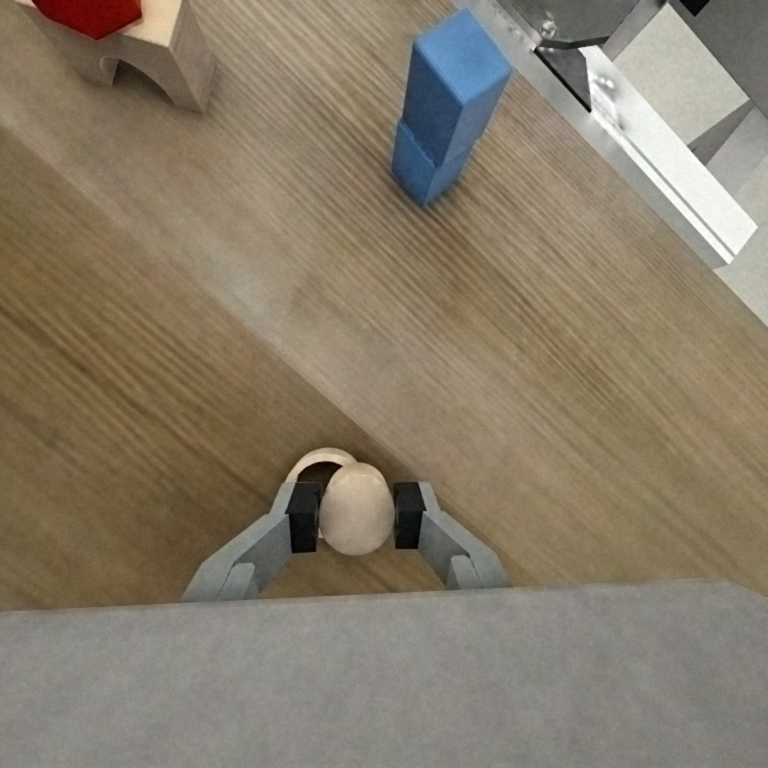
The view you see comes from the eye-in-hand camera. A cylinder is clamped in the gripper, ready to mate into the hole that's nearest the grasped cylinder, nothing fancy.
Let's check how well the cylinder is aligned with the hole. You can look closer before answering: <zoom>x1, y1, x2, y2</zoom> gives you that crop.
<zoom>260, 380, 490, 610</zoom>
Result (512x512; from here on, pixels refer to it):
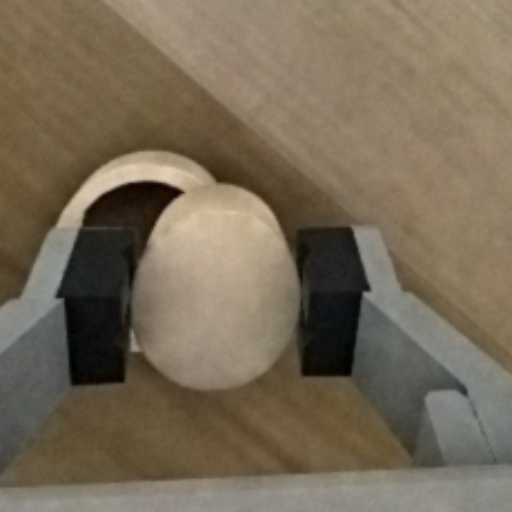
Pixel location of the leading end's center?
x=216, y=251
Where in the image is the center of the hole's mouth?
x=142, y=257
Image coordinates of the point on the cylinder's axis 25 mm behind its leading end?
x=216, y=292
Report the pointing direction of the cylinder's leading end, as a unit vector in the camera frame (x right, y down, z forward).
[-0.10, 0.13, 0.99]
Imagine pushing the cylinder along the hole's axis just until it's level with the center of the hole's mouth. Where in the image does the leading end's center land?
x=216, y=247
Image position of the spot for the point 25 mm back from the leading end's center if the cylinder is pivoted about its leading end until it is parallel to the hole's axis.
x=217, y=307
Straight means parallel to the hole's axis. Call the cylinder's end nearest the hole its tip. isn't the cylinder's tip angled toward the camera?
no
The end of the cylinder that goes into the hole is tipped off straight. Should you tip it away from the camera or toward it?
toward
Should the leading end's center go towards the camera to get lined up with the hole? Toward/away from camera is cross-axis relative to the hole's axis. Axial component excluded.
no
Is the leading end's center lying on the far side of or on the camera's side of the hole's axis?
camera's side
